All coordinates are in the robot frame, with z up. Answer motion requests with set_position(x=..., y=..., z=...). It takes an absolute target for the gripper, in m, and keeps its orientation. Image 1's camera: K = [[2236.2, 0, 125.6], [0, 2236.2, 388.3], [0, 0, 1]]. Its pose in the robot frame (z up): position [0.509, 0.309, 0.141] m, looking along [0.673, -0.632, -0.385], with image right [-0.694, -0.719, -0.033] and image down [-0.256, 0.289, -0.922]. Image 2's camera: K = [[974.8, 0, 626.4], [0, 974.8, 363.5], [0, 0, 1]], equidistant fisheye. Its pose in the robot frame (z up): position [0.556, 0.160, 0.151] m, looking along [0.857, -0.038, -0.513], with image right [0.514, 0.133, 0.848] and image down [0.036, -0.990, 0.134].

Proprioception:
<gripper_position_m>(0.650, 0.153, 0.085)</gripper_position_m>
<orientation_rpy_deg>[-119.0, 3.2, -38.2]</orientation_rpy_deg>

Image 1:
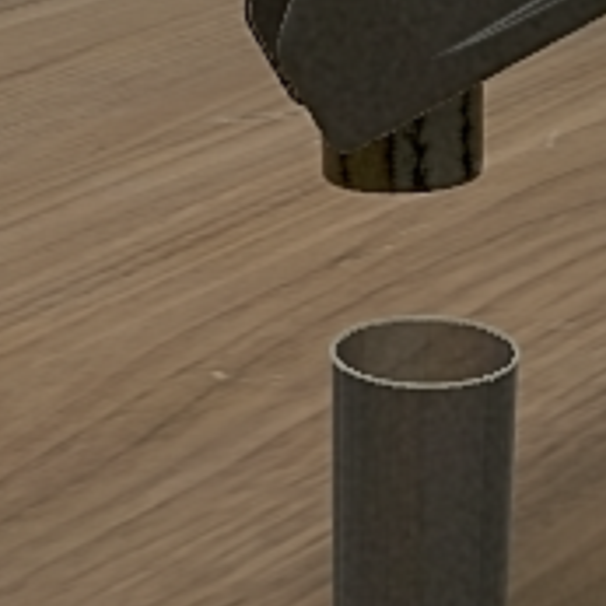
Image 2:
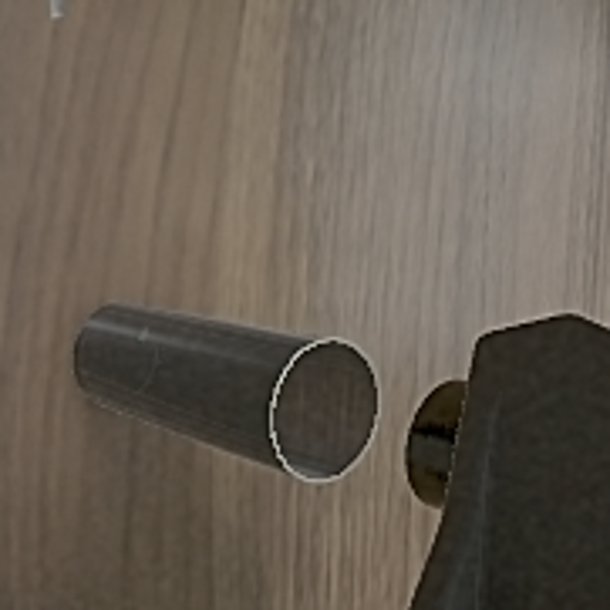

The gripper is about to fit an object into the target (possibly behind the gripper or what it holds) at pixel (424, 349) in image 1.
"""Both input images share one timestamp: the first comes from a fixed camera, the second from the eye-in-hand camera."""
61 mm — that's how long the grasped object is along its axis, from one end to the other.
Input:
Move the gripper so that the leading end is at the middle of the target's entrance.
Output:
set_position(x=0.646, y=0.154, z=0.068)
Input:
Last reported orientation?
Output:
[-119.0, 3.2, -38.2]
